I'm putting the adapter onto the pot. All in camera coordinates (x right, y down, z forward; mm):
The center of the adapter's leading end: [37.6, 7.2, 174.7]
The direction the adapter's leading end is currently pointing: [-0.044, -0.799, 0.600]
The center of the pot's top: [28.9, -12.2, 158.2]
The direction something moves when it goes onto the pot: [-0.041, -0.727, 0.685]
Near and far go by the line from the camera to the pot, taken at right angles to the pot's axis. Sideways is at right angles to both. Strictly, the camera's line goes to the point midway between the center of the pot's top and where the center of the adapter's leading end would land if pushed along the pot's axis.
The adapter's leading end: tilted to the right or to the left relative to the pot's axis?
right

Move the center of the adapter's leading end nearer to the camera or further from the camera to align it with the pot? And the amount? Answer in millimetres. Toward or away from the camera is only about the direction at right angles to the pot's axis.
26.7 mm nearer

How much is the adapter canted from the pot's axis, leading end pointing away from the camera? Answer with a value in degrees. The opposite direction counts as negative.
-6

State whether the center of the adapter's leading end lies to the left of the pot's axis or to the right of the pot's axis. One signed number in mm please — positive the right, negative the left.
0.5
